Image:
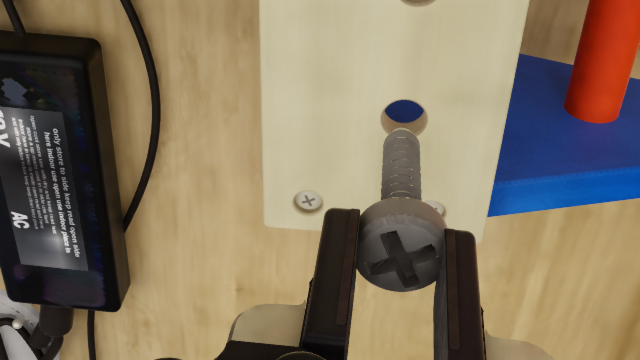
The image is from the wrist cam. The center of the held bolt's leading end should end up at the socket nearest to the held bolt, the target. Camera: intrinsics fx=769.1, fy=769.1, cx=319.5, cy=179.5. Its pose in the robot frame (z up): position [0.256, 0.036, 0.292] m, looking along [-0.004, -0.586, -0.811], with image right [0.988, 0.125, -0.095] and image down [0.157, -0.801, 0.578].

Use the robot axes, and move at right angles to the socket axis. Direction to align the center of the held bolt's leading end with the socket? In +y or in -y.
-y
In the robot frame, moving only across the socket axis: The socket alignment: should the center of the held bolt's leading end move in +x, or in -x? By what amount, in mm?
+x, 1.8 mm
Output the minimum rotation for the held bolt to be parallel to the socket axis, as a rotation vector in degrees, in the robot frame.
[3, 0, 0]
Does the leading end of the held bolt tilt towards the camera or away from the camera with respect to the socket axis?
Away
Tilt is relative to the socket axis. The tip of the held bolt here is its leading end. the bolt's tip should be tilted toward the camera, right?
yes
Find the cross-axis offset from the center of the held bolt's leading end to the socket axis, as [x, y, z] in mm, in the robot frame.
[1.8, -6.9, 0.0]
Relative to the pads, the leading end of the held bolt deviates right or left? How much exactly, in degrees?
Left, 1°
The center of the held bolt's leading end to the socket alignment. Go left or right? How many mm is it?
Right, 0.6 mm
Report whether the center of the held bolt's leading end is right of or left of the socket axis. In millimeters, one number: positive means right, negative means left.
-0.6
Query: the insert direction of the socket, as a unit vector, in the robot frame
[0.00, 0.00, -1.00]
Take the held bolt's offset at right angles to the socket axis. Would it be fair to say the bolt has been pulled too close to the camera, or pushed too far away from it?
pulled
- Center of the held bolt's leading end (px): x=401, y=137
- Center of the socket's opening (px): x=404, y=119
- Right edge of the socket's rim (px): x=426, y=120
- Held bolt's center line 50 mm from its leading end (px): x=400, y=260
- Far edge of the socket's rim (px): x=403, y=138
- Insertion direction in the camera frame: [0.10, -0.58, 0.81]
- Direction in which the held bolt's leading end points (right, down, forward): [0.09, -0.54, 0.84]
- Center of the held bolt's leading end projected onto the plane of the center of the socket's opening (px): x=402, y=97
